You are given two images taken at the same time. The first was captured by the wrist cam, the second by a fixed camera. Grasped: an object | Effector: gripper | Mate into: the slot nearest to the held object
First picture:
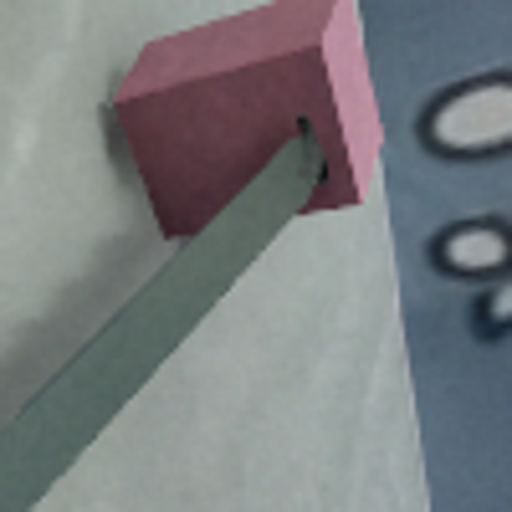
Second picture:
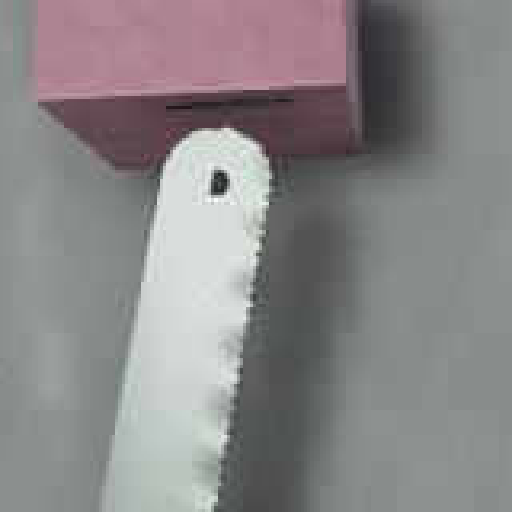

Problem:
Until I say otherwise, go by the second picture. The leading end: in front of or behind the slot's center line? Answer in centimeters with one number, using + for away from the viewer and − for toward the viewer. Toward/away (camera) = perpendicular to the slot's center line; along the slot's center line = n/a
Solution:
0.0
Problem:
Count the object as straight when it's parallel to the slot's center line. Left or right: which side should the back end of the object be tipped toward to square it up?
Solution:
Right
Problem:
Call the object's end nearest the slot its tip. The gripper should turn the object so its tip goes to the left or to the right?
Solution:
So the tip goes to the left.
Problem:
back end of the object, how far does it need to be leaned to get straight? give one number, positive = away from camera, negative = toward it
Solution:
-8°
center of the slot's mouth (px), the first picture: (314, 149)
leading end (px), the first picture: (311, 158)
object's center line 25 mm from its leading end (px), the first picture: (254, 219)
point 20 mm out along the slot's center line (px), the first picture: (290, 215)
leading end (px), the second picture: (227, 127)
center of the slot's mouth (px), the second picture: (227, 103)
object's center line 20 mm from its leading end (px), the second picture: (193, 316)
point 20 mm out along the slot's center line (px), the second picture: (228, 290)
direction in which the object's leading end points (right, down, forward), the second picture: [0.13, -0.97, 0.20]
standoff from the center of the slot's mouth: 0.3 cm
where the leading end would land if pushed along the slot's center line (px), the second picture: (227, 103)
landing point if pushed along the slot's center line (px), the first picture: (314, 149)
